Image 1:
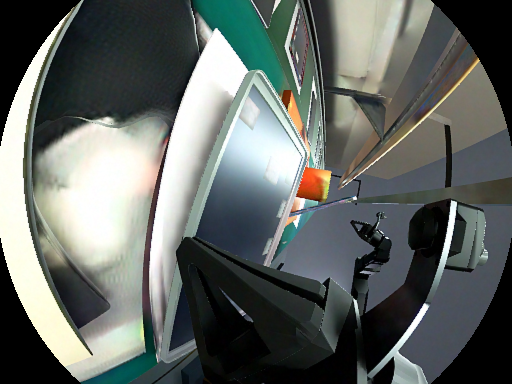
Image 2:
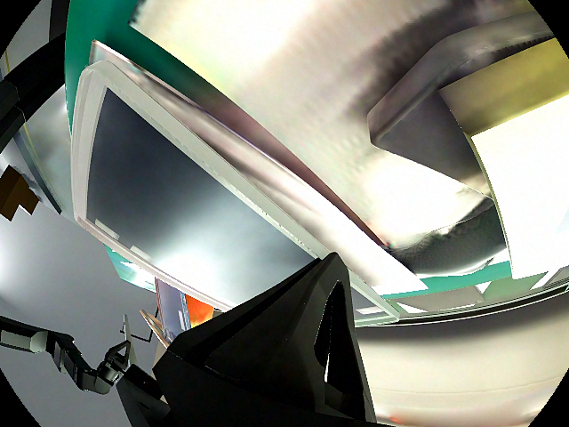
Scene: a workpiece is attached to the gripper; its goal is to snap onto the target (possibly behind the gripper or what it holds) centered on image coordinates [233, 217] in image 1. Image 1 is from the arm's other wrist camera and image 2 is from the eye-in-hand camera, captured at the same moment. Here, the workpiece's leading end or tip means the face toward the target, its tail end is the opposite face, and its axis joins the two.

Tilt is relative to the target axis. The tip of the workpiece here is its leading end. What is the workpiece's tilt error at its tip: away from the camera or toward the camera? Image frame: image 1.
The tip is off by 5° away from the camera.

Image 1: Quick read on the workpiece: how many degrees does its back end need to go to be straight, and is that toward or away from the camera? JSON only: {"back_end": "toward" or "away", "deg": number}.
{"back_end": "away", "deg": 5}

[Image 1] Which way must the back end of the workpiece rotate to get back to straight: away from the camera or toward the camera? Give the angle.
Away from the camera, 5°

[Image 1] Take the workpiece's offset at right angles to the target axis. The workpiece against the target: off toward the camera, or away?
toward the camera

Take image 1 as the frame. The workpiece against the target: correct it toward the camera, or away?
away

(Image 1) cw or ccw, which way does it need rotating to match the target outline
ccw

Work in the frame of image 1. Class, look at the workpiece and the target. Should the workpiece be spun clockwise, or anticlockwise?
anticlockwise

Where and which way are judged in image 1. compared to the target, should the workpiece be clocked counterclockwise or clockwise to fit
counterclockwise

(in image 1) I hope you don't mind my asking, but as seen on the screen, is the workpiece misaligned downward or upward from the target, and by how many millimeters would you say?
Downward, 21.2 mm

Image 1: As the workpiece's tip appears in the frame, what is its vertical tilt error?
Tip tilted up

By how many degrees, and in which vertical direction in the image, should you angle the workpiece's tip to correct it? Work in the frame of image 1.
7° down
